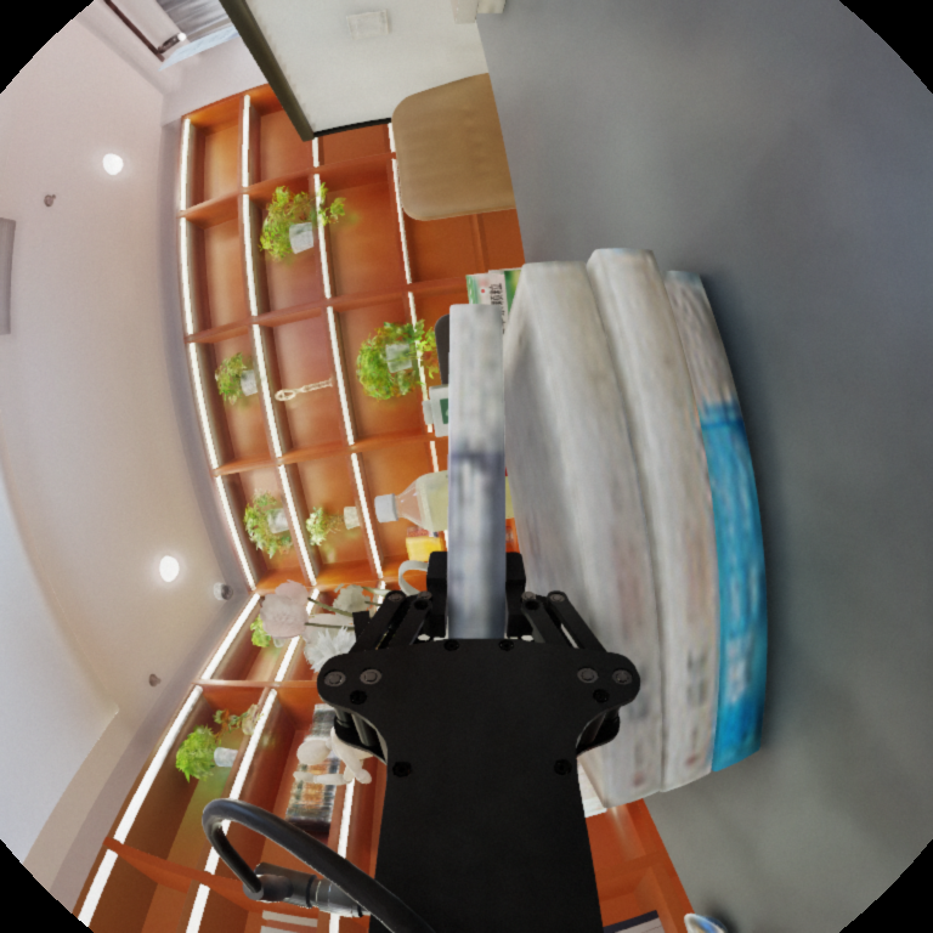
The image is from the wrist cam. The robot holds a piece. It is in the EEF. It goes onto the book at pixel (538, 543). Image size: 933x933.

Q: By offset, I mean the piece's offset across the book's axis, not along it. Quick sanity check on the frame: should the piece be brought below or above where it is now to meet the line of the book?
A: Above
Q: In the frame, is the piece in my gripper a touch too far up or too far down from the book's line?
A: down
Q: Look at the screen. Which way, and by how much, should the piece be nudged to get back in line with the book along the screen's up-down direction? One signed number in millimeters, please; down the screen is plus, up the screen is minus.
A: -7.8 mm
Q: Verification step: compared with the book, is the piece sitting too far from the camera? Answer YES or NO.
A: YES
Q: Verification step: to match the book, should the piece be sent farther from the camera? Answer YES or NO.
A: NO
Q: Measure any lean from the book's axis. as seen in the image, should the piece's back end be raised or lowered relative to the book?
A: it should be lowered.
